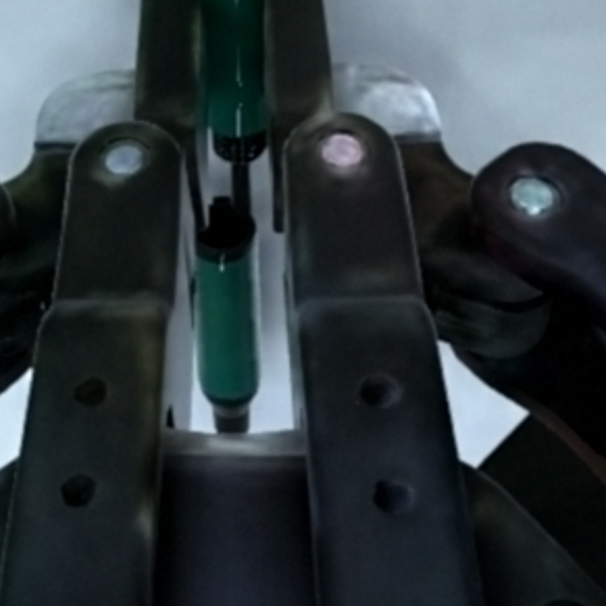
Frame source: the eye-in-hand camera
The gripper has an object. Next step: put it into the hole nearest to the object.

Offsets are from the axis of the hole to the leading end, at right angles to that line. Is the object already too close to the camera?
No
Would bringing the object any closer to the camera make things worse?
No
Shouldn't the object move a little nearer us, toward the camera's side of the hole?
Yes
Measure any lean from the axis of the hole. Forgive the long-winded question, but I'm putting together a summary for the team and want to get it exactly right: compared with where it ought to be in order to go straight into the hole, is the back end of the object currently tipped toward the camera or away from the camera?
Toward
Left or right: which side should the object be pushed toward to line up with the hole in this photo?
left
